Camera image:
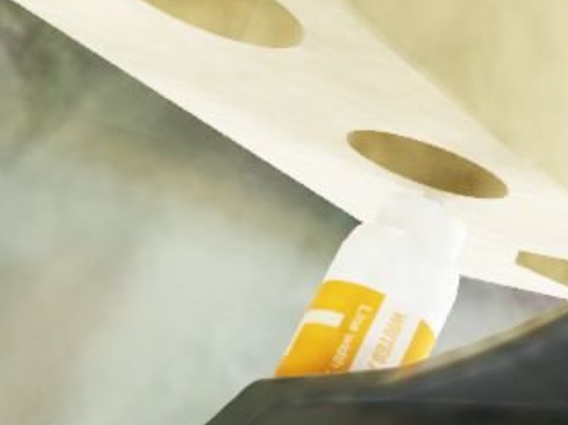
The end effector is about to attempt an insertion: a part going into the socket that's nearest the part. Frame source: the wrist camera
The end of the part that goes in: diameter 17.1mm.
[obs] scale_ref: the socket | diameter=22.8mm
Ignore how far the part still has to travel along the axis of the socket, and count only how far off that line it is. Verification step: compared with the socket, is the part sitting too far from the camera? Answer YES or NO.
YES

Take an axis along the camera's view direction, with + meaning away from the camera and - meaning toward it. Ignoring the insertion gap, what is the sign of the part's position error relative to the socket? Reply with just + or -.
+
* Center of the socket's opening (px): (426, 165)

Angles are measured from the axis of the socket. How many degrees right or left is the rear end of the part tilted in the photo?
7° left.
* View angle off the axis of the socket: 76 deg
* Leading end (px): (437, 193)
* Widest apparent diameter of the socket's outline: 172 px
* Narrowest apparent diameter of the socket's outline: 41 px
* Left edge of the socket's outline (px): (345, 137)
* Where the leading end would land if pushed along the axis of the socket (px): (439, 188)

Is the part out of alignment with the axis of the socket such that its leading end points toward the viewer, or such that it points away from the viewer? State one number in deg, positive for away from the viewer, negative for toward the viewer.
12

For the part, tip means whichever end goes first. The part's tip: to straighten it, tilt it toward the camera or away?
Toward, by 12°.
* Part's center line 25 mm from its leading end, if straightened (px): (377, 363)
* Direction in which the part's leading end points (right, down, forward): [0.41, -0.81, 0.42]
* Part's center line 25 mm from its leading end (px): (360, 347)
